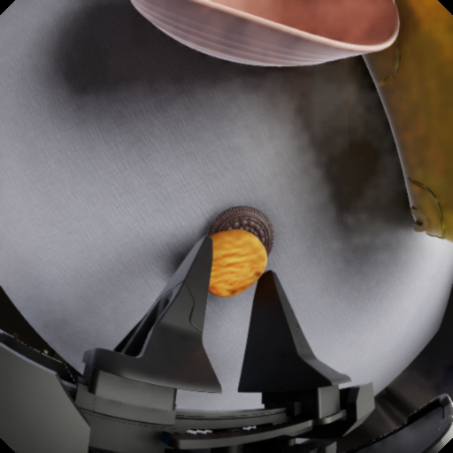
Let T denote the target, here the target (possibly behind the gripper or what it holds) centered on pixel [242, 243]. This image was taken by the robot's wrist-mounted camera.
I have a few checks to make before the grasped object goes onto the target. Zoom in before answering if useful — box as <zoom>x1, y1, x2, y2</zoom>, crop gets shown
<zoom>160, 200, 300, 340</zoom>
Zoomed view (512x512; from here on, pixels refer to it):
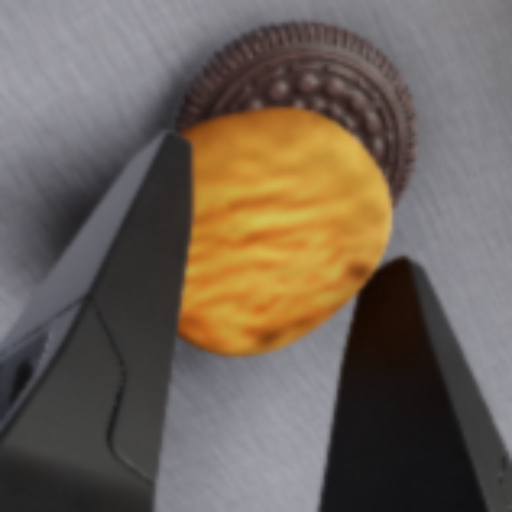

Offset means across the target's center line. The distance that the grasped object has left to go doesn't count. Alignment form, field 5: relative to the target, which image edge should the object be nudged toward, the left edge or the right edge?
Right edge

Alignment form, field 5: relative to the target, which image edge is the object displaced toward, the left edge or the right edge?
Left edge

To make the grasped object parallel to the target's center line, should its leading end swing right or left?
right

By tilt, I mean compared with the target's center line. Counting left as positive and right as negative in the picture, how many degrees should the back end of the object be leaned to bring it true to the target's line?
3°

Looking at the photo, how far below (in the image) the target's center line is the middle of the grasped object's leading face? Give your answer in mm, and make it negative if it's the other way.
+10

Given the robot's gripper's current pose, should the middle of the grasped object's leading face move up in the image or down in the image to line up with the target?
up

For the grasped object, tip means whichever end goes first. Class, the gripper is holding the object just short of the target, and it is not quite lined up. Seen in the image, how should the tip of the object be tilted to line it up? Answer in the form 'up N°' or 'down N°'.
down 7°

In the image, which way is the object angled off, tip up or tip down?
Tip up

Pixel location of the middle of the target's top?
(300, 159)

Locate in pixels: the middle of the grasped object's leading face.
(252, 229)

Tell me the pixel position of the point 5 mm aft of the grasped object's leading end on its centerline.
(261, 246)

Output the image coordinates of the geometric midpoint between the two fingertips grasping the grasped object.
(273, 212)

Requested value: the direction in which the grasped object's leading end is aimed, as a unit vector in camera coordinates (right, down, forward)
[-0.26, -0.36, 0.90]

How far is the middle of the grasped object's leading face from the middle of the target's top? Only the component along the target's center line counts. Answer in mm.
5 mm

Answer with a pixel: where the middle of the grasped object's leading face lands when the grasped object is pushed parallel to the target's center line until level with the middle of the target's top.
(245, 217)
